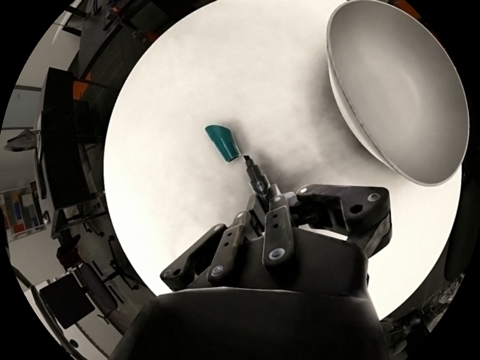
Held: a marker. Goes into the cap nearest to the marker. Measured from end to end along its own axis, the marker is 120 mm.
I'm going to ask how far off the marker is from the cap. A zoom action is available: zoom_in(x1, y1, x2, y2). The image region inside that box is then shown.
zoom_in(190, 120, 290, 220)
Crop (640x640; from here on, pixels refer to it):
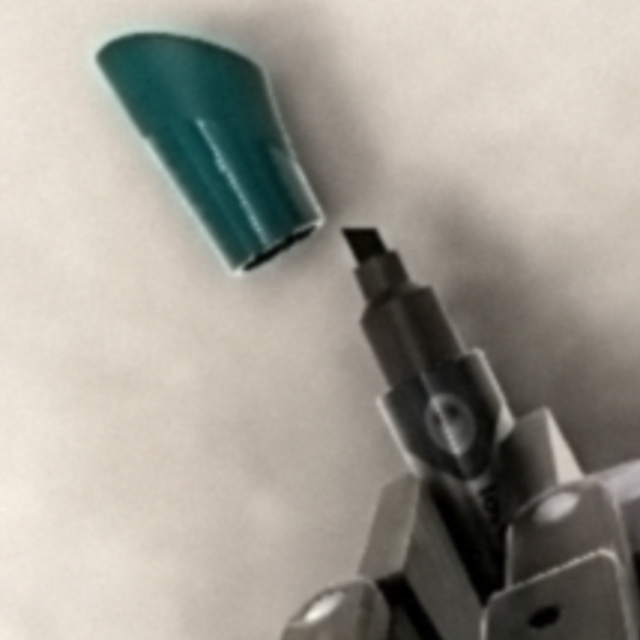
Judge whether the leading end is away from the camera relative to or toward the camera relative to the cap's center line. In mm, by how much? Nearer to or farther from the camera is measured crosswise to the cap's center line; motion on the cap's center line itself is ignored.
Hard to tell from this view: probably between 9.0 mm toward and 7.0 mm away. A closer look or another angle would help.
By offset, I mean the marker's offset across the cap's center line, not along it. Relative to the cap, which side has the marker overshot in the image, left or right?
Right
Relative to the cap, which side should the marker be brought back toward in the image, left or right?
Left
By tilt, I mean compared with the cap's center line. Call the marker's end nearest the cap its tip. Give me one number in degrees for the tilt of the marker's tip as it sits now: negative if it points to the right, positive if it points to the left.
-5°
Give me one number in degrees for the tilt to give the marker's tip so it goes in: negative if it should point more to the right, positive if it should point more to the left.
+5°
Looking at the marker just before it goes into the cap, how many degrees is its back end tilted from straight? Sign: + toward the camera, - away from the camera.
+6°
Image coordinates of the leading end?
(351, 226)
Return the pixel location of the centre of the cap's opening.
(279, 248)
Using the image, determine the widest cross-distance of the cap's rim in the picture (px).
90
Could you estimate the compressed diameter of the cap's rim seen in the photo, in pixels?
10
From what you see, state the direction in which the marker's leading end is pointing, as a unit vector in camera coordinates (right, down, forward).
[-0.42, -0.90, 0.08]
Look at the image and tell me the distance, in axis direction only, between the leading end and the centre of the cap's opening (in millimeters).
3.3
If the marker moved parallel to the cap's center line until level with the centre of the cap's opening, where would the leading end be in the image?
(339, 207)
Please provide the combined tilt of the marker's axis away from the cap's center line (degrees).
8
